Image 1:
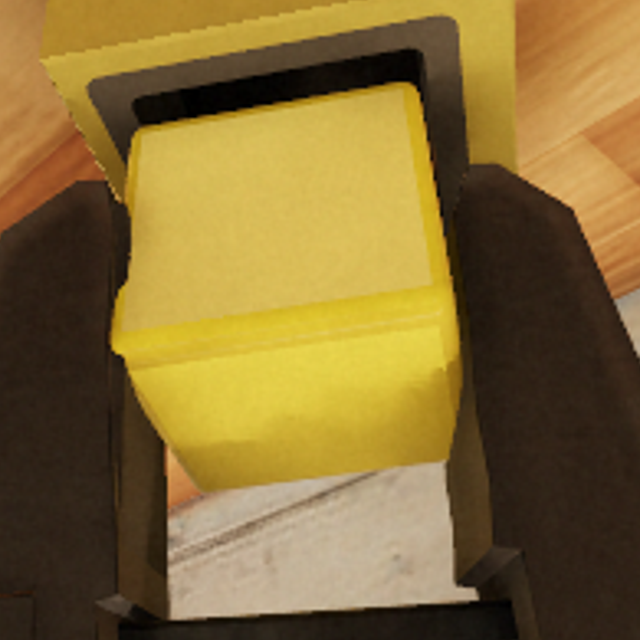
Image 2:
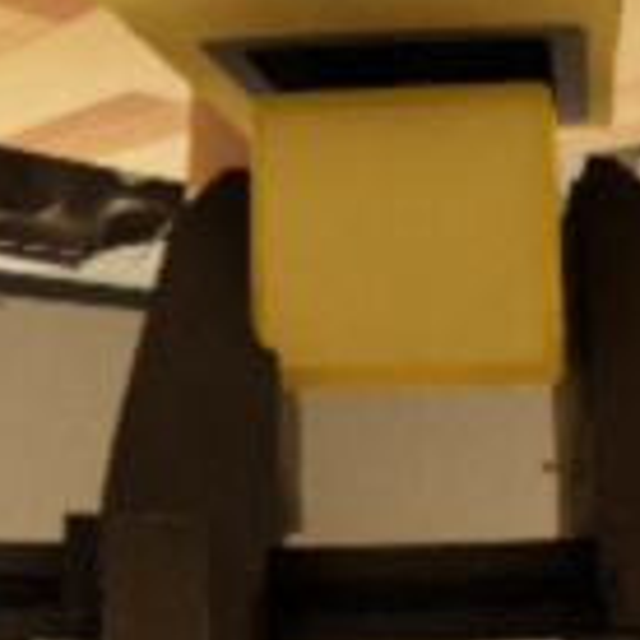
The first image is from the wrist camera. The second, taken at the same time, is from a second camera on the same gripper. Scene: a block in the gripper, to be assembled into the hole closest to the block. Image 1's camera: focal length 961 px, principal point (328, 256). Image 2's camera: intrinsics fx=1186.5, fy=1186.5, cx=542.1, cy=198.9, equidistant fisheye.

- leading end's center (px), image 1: (298, 189)
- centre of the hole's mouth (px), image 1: (301, 166)
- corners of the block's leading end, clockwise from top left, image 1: (129, 121), (415, 71), (440, 246), (204, 283)
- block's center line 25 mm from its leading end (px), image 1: (307, 378)
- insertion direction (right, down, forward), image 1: [-0.07, -0.81, 0.58]
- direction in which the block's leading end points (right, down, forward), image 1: [-0.06, -0.77, 0.63]
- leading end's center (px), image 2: (417, 112)
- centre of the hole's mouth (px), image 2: (413, 85)
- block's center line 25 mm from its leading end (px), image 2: (422, 344)
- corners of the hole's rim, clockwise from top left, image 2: (239, 50), (549, 36), (557, 116), (307, 125)
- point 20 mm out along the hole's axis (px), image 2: (412, 267)
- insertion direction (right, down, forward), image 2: [-0.02, -0.98, 0.19]
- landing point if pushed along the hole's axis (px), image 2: (418, 85)
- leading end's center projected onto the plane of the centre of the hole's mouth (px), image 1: (296, 168)

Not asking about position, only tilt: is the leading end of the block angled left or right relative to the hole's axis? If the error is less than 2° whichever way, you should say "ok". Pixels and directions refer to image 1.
ok

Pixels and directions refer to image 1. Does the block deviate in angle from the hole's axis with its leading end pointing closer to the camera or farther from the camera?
farther

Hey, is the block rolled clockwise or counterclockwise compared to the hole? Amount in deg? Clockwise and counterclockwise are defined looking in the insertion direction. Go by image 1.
counterclockwise, 0.2°

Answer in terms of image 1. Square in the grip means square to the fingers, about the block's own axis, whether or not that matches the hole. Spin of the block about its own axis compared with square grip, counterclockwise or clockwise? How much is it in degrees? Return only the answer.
counterclockwise, 9.3°
